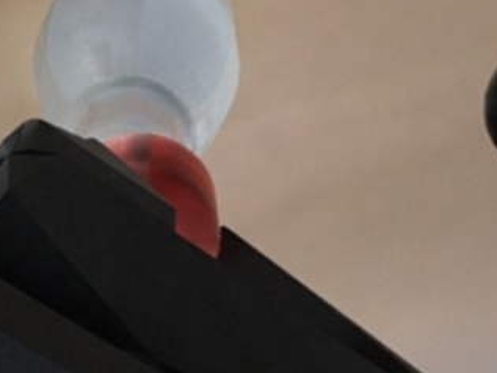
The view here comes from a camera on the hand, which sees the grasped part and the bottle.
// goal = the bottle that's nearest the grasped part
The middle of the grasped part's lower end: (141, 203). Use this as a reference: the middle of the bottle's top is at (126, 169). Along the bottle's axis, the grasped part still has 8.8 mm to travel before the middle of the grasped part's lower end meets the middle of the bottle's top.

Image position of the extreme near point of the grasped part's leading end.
(145, 133)

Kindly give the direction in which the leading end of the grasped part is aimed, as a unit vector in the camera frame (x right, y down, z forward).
[0.02, -0.54, 0.84]

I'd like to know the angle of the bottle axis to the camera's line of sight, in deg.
27 degrees

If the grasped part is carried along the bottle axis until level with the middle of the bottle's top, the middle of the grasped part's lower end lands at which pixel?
(142, 184)

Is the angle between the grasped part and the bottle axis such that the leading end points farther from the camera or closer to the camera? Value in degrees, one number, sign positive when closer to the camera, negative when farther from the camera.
0

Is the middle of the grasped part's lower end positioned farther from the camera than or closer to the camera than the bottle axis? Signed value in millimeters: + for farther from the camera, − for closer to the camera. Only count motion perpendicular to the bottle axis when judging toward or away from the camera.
3.5
